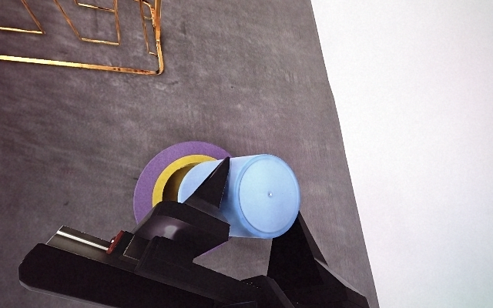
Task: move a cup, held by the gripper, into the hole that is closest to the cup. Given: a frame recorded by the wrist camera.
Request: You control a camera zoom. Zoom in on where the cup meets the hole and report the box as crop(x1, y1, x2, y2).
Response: crop(100, 120, 280, 300)
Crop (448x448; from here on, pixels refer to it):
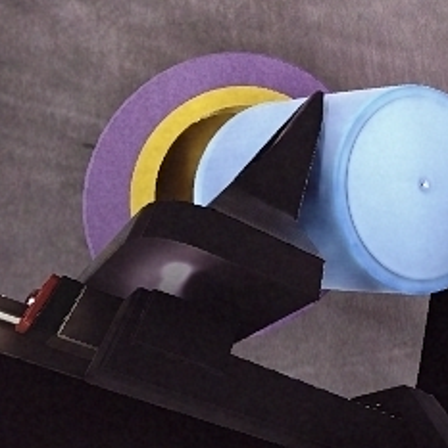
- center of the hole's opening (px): (246, 187)
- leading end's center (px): (286, 188)
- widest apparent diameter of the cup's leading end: 184 px
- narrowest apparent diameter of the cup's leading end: 169 px
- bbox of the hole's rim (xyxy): [155, 105, 324, 276]
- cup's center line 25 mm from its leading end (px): (307, 188)
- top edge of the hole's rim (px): (250, 105)
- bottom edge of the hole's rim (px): (242, 276)
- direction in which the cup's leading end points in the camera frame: [-0.50, 0.20, 0.84]
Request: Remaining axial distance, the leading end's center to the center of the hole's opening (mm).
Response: Hard to tell when looking along the axis: roughly 21 to 47 mm. A look from the side would help.
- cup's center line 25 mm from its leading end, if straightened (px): (304, 190)
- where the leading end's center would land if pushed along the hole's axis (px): (272, 187)
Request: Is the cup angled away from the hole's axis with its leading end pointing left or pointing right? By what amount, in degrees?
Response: 4 degrees left
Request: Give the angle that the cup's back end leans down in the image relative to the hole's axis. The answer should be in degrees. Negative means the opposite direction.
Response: -3
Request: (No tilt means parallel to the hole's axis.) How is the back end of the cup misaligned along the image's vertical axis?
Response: Tilted up
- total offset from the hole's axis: 13.3 mm
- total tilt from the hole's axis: 4 degrees
